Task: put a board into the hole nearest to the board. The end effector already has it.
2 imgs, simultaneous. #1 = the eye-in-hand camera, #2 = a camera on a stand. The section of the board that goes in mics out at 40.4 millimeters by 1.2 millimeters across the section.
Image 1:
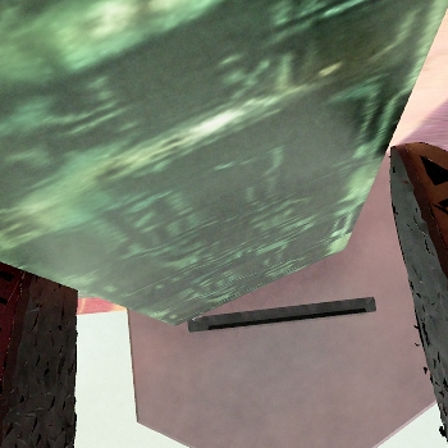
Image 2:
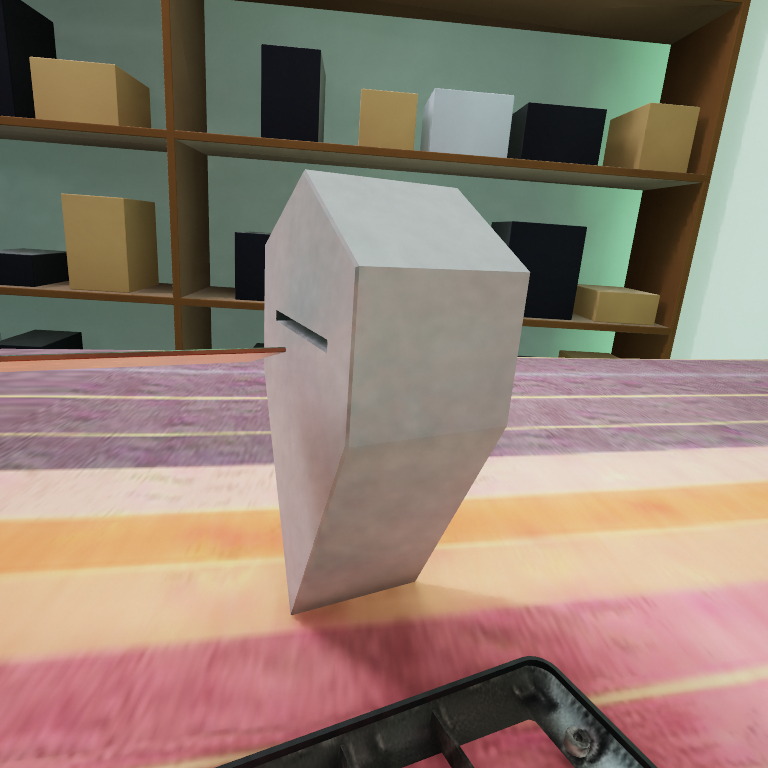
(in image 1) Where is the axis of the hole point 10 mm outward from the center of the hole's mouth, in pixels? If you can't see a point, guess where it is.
(278, 311)
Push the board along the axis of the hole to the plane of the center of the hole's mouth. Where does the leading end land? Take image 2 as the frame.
(302, 353)
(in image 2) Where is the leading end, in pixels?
(265, 355)
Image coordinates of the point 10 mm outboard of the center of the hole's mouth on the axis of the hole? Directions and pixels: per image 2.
(262, 329)
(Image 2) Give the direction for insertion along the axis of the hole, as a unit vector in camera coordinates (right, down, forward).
[0.89, -0.07, 0.46]
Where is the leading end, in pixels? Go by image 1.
(258, 285)
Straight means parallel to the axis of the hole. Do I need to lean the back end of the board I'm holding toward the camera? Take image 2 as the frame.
Yes.
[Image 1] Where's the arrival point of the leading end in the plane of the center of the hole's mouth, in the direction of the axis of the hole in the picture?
(261, 289)
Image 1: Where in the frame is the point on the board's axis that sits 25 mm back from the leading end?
(253, 272)
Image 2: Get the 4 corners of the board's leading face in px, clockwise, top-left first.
(249, 357), (286, 346), (286, 352), (249, 361)
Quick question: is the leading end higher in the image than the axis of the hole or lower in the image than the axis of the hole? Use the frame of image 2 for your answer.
Lower
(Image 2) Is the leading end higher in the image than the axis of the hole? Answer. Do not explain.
No
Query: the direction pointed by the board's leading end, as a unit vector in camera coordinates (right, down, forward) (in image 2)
[0.90, -0.06, 0.44]
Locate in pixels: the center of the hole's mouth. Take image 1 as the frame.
(280, 314)
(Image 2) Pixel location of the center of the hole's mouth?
(298, 328)
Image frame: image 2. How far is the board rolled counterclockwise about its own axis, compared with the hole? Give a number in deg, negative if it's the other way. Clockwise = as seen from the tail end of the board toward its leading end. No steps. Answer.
+18
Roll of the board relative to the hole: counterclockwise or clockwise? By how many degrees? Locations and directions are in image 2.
18° counterclockwise
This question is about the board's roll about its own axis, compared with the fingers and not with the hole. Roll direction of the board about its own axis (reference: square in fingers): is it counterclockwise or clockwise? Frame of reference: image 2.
Counterclockwise
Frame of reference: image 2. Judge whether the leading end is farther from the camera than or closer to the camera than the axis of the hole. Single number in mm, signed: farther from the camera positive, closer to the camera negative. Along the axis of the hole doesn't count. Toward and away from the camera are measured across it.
-2.0
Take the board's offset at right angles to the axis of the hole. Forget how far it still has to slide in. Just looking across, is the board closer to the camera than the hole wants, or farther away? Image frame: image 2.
closer
